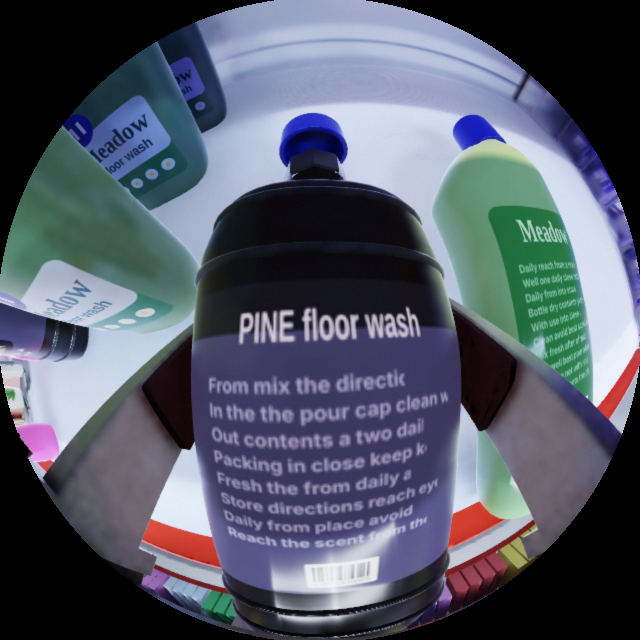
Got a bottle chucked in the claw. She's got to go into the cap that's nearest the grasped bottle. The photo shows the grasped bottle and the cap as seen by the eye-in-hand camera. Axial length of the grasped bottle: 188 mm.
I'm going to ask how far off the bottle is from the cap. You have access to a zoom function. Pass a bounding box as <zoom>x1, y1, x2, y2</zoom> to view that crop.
<zoom>140, 30, 460, 350</zoom>
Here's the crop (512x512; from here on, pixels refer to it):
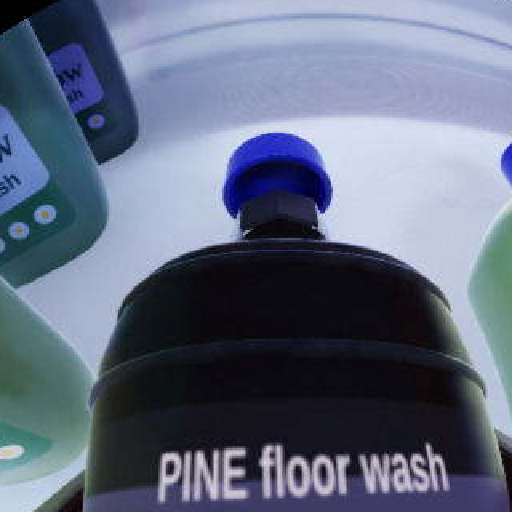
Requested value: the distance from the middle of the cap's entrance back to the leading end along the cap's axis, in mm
10.8 mm
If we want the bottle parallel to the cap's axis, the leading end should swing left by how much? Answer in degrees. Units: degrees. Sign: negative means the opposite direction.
1
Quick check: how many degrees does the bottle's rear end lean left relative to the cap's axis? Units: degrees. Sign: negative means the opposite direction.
1
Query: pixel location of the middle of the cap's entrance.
(277, 197)
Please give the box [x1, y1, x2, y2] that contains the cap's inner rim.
[229, 159, 325, 229]
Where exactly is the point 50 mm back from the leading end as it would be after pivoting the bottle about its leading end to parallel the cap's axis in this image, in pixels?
(291, 382)
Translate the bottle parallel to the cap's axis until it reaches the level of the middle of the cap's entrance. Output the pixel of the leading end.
(277, 205)
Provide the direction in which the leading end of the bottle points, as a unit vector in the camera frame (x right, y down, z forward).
[-0.05, -0.95, 0.31]
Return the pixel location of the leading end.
(279, 227)
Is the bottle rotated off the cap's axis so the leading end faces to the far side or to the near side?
Far side
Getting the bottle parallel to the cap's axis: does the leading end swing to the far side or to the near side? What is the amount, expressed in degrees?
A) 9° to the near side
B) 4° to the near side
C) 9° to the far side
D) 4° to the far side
A
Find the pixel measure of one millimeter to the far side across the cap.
2.4
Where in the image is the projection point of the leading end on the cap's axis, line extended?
(279, 219)
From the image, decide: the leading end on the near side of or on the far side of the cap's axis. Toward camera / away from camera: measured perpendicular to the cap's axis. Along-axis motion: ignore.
Far side
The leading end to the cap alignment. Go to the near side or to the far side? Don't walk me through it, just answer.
Near side
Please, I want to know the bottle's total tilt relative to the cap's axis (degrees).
9°
